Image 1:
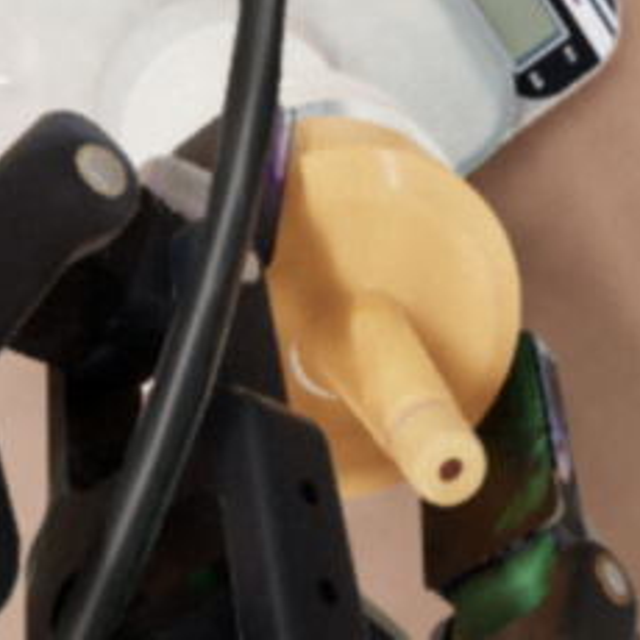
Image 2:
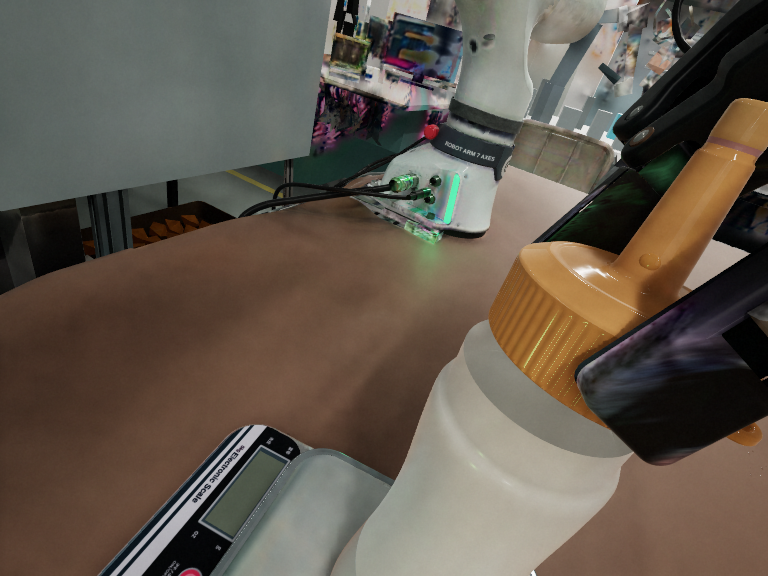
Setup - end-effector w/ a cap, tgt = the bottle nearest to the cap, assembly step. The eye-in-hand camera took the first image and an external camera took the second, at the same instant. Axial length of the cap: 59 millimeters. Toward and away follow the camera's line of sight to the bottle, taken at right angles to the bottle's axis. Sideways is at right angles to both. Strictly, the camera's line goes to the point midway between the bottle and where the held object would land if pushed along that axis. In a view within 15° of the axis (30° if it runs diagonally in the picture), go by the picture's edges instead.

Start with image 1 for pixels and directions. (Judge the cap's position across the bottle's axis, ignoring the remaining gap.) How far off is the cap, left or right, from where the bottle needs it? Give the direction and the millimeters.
5 mm left

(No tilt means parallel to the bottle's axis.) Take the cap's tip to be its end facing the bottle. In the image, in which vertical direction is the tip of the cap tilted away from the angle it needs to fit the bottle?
Up

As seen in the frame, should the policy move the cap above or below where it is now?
Above

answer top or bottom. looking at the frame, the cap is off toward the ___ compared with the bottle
bottom
